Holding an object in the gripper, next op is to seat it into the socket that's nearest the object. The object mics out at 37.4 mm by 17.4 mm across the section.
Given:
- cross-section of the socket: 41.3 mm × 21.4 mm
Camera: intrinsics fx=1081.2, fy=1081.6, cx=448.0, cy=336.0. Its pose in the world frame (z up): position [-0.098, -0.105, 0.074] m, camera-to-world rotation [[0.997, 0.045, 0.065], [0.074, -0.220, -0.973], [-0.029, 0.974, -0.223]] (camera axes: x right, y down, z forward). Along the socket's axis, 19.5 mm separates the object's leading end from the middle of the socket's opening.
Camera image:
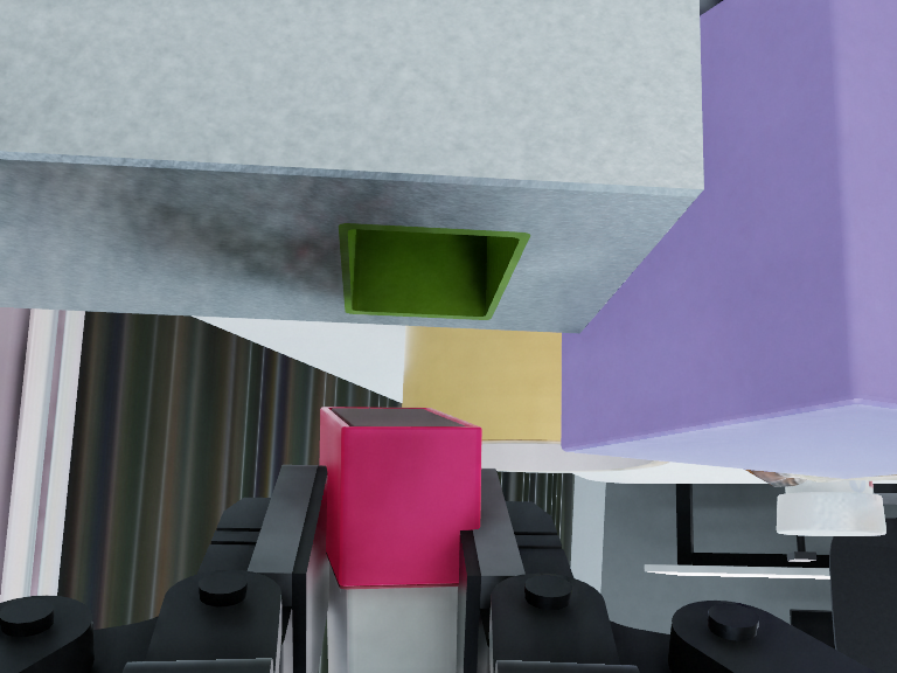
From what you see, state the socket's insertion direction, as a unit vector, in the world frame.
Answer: [0.00, 0.00, -1.00]
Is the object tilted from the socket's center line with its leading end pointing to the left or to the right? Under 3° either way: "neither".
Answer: neither
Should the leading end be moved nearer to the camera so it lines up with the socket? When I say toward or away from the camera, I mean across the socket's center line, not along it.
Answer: yes
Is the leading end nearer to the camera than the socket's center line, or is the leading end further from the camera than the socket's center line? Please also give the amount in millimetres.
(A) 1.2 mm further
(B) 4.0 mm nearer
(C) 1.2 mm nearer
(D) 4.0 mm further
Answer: A
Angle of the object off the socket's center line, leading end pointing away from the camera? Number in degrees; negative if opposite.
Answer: -13
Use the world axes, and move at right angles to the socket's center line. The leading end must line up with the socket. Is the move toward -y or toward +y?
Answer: +y
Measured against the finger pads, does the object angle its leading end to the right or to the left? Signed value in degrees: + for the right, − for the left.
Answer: 0
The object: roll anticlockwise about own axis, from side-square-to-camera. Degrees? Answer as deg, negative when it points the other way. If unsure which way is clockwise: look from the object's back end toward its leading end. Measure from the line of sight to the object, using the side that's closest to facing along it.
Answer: -8
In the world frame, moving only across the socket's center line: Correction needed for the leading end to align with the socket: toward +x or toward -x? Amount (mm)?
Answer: 3.8 mm +x
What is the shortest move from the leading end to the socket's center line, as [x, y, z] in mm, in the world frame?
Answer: [3.8, 1.4, 0.0]
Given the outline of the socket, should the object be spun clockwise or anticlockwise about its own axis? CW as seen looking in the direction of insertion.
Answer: anticlockwise
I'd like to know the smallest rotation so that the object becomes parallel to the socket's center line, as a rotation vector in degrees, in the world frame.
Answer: [-13, -2, 0]
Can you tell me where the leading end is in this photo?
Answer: [392, 416]
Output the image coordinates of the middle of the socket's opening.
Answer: [425, 278]
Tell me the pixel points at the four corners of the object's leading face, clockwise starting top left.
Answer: [320, 406], [431, 407], [483, 427], [341, 427]
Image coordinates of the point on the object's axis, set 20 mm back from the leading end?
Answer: [390, 560]
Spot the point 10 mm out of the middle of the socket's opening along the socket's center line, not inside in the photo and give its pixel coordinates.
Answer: [423, 347]
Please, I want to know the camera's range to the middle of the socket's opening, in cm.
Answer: 15.3 cm
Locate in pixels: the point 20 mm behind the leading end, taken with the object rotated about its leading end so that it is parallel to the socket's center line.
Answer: [386, 563]
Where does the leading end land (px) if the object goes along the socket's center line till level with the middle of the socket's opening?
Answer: [398, 280]
